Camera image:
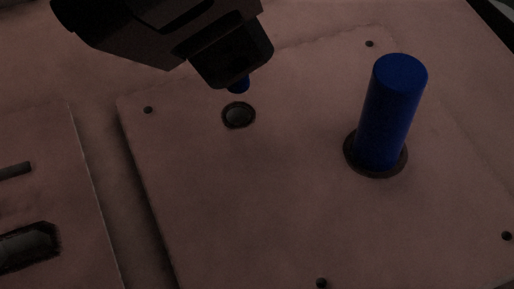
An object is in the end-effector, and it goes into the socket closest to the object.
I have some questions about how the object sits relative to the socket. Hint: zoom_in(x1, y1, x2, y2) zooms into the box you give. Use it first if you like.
zoom_in(190, 60, 290, 160)
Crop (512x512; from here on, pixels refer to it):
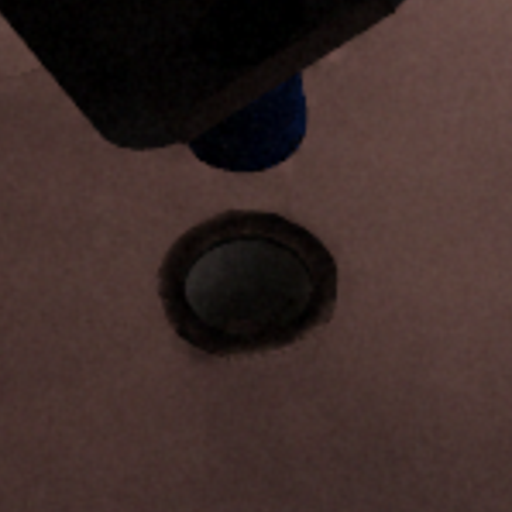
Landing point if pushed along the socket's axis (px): (247, 279)
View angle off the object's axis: 39°

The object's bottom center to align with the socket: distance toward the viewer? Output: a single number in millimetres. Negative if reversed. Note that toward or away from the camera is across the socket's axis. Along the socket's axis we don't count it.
0.4

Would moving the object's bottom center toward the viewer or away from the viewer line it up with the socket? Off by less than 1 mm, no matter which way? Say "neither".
neither

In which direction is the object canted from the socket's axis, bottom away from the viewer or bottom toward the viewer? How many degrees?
Away, 2°
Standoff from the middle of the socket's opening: 15.9 mm
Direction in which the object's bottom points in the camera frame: [0.09, 0.54, 0.84]
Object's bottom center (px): (246, 128)

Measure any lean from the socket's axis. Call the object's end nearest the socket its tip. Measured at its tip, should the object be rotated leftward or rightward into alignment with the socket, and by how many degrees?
Leftward, 6°

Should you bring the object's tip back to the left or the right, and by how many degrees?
The left, 6°
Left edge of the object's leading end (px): (184, 133)
